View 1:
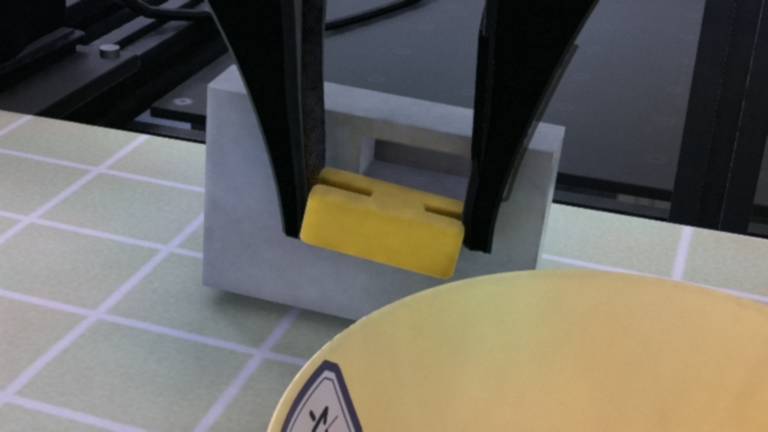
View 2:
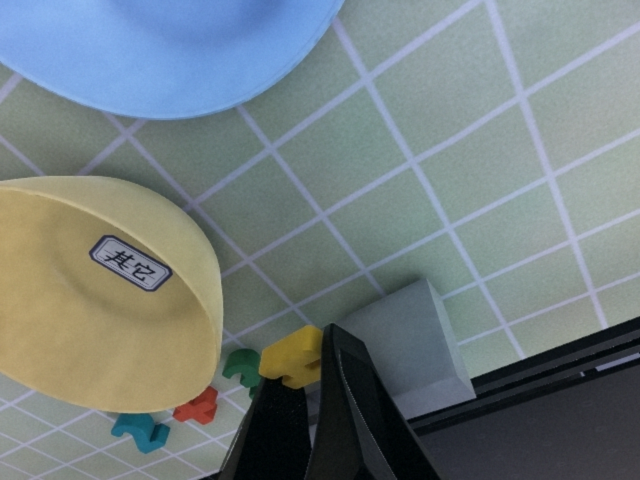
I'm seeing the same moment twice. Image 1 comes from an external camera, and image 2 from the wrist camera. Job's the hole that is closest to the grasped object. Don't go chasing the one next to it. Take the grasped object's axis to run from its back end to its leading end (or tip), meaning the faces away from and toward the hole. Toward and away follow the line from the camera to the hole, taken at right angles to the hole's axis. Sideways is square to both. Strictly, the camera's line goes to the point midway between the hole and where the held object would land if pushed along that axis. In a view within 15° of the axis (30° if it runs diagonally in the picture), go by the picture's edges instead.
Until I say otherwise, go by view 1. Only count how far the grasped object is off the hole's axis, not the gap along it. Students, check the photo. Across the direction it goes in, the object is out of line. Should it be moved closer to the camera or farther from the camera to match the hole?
Closer
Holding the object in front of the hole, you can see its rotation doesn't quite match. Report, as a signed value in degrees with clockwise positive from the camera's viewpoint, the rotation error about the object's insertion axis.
+7 degrees
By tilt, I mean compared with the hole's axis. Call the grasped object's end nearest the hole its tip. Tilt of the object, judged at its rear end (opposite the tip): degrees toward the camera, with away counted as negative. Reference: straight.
11°
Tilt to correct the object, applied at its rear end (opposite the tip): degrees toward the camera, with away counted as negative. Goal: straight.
-11°
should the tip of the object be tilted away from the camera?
no
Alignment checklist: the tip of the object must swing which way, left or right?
right
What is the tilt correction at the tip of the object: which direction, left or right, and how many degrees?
Right, 5°
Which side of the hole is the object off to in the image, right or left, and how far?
Left, 4 mm
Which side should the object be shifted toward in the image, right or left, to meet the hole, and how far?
Right, 4 mm
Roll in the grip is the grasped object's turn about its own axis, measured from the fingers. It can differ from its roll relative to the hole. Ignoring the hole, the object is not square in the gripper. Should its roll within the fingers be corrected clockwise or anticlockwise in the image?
Anticlockwise
